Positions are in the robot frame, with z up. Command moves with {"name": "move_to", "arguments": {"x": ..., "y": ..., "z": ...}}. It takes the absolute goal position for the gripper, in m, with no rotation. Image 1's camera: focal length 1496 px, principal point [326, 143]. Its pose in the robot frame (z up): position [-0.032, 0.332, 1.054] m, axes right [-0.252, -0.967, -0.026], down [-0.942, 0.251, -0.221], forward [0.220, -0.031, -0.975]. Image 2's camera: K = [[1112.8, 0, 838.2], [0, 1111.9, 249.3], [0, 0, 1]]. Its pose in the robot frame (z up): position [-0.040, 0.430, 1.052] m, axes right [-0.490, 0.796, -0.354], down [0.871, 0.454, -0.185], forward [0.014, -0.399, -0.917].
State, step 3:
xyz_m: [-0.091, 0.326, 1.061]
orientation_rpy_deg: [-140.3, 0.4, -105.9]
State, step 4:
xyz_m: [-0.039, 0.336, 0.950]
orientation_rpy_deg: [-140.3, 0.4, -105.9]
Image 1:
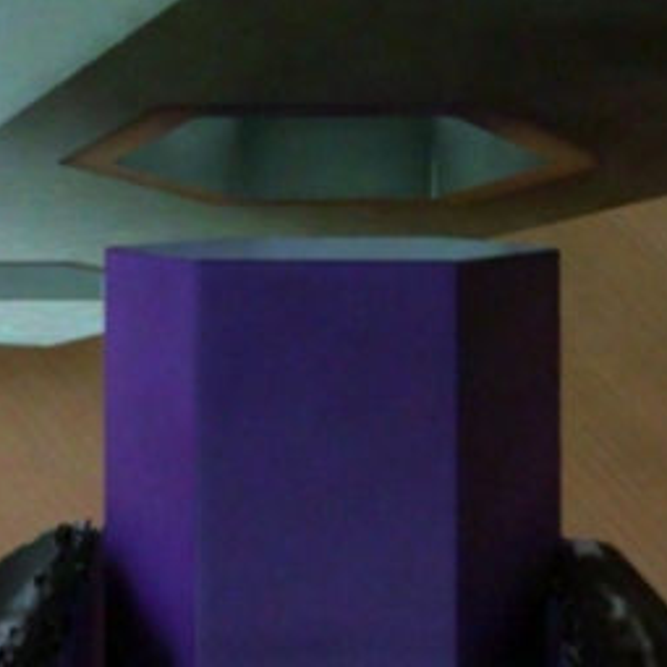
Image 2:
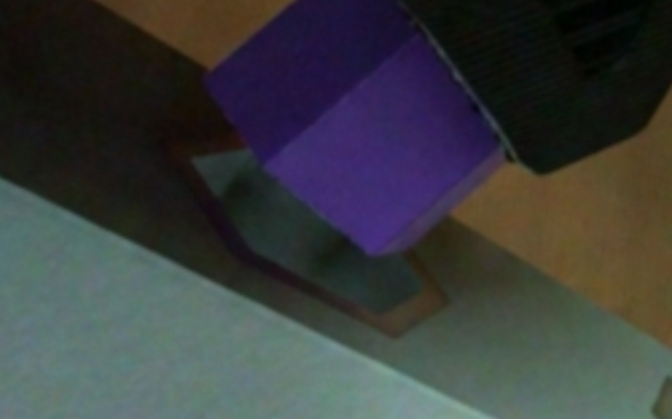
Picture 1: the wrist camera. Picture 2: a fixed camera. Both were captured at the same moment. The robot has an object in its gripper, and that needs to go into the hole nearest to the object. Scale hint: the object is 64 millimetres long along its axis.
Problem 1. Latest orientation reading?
[-140.3, 0.4, -105.9]

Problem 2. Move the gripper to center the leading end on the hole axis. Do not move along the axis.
{"name": "move_to", "arguments": {"x": -0.039, "y": 0.336, "z": 0.944}}
